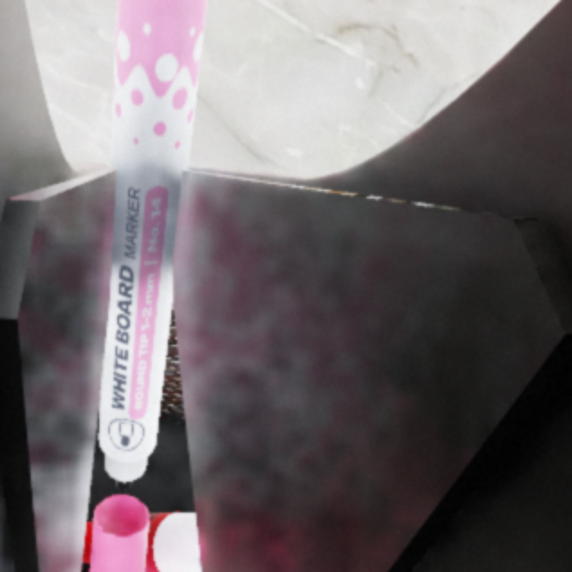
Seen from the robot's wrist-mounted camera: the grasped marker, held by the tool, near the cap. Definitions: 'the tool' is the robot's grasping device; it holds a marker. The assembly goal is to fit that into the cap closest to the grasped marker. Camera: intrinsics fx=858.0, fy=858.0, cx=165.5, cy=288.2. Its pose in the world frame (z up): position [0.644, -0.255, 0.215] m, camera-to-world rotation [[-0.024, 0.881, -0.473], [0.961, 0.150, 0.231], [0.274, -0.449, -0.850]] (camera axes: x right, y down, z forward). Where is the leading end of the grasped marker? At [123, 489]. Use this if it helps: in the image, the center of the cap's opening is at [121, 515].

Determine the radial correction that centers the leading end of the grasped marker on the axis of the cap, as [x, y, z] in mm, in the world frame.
[0.1, 0.0, 0.0]

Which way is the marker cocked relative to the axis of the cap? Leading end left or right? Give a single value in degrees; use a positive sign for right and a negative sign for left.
0

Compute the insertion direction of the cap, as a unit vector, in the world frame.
[0.47, 0.17, -0.87]

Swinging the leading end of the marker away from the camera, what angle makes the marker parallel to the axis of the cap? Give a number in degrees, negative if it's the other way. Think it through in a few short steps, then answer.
Leading end at [123, 489]
50 mm back along its center line: [139, 292]
If it were straight, that would be at [141, 260]
The difference has a component of 28.9 px toward the camera
At about 3.7 px/mm, that's 28.9 / 3.7 = 7.8 mm
Its rear end leans asin(7.8 / 50) = 9° that way, so its leading end points away from the camera
Final answer: -9
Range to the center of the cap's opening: 16.7 cm
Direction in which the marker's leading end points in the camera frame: [-0.08, 0.73, 0.68]
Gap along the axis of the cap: 6.9 mm
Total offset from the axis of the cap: 0.1 mm
